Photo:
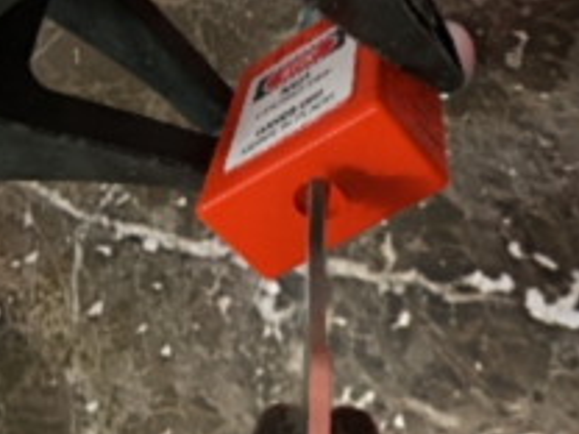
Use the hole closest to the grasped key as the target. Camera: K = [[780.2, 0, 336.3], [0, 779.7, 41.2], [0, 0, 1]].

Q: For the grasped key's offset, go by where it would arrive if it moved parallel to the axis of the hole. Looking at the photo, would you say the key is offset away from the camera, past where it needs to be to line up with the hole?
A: No
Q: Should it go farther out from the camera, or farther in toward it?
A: Farther out from the camera, 6 mm.
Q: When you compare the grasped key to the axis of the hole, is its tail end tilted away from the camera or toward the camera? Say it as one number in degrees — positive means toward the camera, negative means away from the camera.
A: -2.8
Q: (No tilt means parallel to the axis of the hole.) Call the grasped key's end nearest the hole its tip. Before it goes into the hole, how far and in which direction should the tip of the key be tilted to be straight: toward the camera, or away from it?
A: 2.8° away from the camera
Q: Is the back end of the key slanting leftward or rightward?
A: It slants rightward.
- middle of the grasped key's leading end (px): (316, 182)
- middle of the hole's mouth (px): (318, 200)
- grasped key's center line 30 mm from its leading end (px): (313, 348)
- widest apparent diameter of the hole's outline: 51 px
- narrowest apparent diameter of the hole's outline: 40 px
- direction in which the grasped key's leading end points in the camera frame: [-0.01, -0.53, 0.85]
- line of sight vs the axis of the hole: 40.8°
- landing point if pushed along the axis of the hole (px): (317, 173)
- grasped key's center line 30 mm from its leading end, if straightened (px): (294, 338)
